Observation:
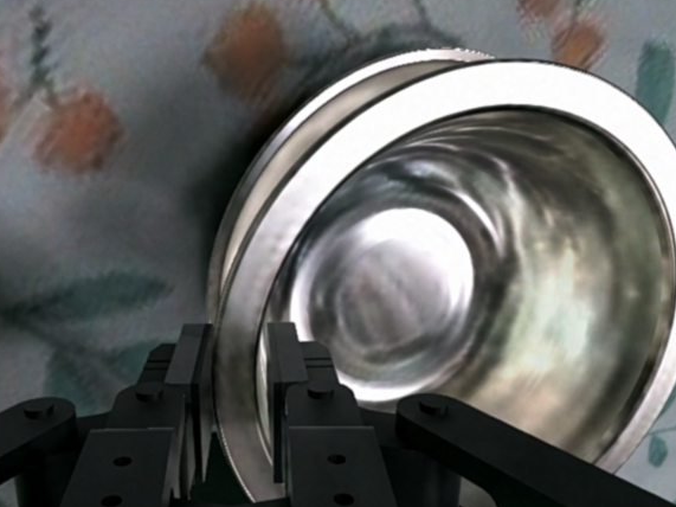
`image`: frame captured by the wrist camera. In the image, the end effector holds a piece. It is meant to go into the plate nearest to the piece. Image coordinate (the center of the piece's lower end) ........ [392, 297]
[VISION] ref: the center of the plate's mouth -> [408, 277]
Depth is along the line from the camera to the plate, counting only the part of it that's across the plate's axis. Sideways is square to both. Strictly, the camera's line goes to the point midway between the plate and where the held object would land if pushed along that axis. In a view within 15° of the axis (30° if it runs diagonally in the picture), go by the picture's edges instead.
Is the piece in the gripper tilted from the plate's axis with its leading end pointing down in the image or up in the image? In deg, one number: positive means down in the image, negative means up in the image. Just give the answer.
1.4
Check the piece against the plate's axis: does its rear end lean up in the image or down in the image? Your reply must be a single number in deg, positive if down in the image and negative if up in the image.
-1.4
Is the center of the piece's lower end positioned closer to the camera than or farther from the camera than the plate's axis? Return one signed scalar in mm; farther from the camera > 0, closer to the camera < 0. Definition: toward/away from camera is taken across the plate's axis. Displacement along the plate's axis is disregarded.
-11
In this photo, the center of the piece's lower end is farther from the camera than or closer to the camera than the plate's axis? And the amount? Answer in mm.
11 mm closer
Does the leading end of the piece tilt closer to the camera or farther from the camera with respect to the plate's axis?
farther
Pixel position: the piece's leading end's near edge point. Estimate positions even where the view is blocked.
[303, 241]
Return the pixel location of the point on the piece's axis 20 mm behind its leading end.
[425, 318]
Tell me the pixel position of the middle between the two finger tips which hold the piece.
[239, 372]
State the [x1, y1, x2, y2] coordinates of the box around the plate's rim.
[222, 64, 568, 443]
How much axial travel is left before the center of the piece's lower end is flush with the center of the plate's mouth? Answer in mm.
11 mm
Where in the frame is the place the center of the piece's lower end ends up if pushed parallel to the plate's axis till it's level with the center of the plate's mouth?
[372, 283]
